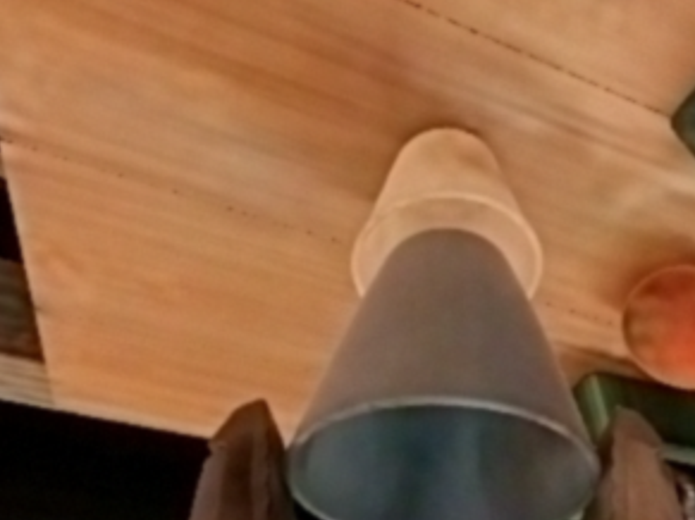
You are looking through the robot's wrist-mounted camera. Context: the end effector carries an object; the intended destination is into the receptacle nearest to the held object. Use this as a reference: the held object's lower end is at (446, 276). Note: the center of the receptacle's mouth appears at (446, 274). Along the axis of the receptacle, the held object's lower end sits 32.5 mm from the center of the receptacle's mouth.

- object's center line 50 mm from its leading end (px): (444, 385)
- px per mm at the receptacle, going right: 2.1
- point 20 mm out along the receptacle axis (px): (446, 304)
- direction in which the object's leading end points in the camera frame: [0.02, -0.68, 0.74]
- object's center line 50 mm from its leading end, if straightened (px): (446, 384)
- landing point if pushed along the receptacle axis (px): (446, 225)
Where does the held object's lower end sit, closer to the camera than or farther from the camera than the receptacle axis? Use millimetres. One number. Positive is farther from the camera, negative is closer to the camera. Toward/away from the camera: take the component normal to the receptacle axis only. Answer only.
-28.1
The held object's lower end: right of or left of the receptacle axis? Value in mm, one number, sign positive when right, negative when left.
0.0
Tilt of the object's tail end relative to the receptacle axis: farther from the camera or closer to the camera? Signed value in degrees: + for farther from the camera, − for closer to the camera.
0.4
